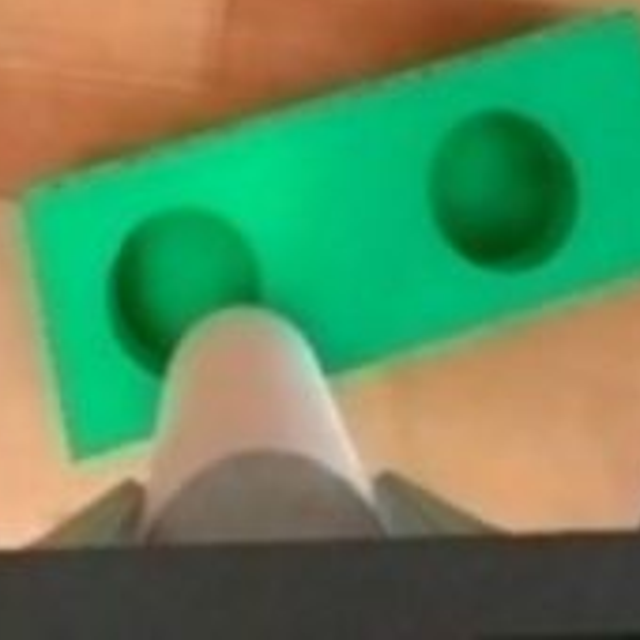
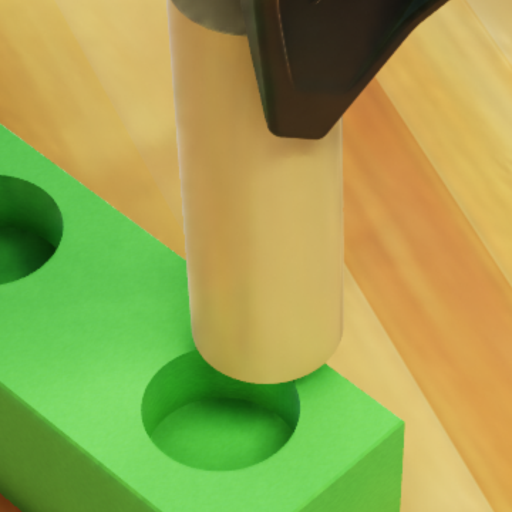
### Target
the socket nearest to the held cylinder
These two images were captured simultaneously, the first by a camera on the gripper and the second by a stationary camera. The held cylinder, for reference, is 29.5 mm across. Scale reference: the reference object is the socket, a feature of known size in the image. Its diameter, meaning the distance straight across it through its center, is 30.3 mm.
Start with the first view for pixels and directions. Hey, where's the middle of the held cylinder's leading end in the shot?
[243, 395]
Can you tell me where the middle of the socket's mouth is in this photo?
[183, 291]
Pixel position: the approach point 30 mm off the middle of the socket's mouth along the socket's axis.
[176, 323]
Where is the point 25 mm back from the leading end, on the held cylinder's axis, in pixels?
[247, 434]
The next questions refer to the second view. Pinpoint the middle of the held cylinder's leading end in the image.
[267, 324]
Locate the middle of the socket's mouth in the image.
[220, 407]
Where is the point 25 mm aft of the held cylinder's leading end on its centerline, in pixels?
[264, 238]
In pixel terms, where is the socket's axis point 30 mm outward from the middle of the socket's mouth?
[217, 304]
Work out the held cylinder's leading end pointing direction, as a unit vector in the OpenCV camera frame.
[0.05, 0.62, 0.79]
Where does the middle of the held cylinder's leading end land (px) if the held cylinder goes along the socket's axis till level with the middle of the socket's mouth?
[267, 333]
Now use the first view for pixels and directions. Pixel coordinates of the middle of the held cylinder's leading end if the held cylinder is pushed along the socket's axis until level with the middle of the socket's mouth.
[243, 391]
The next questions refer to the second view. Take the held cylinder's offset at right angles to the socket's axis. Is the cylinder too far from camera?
Yes
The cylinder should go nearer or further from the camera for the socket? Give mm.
Nearer, 18.2 mm.
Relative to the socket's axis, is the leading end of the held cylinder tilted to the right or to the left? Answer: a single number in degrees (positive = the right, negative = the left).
1
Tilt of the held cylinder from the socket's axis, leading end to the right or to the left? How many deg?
1° right
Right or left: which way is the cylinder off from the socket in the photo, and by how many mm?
Right, 9.4 mm
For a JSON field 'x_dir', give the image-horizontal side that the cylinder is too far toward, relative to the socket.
right
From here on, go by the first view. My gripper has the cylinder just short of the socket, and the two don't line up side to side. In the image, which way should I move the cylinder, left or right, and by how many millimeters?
Left, 11.5 mm
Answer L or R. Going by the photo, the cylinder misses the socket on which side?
R
